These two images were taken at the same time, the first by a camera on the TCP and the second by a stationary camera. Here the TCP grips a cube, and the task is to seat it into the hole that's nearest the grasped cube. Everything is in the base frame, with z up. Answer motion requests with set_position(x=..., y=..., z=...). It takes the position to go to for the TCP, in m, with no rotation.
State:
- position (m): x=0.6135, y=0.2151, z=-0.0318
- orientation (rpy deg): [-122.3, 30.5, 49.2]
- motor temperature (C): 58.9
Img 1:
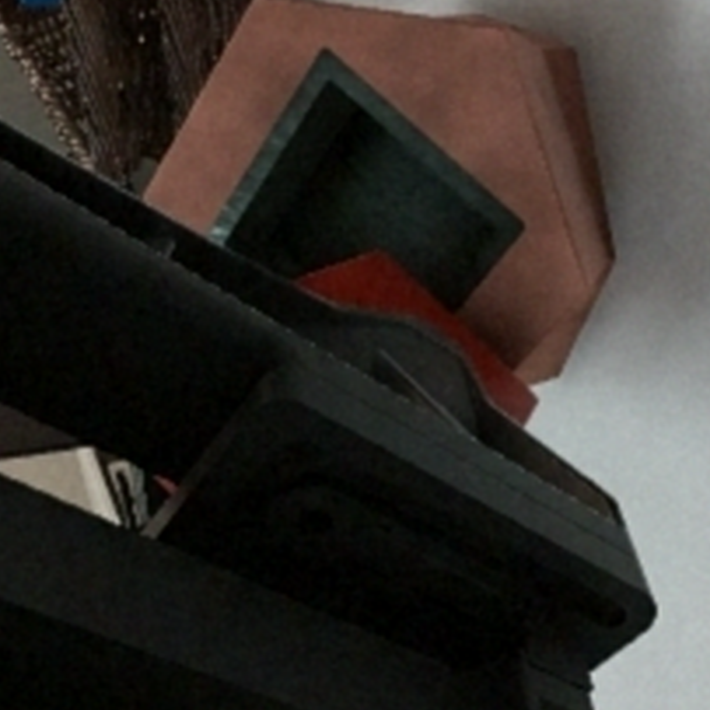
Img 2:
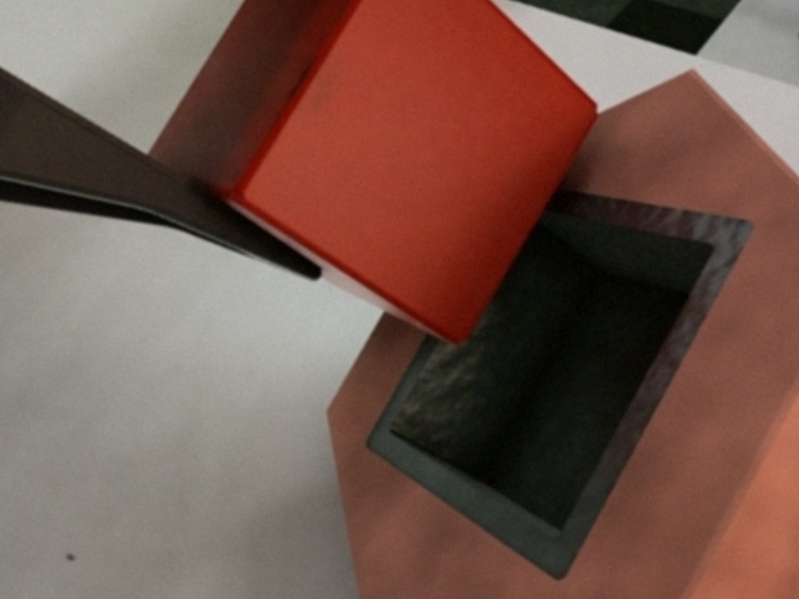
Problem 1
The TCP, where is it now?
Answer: x=0.6135, y=0.2151, z=-0.0318
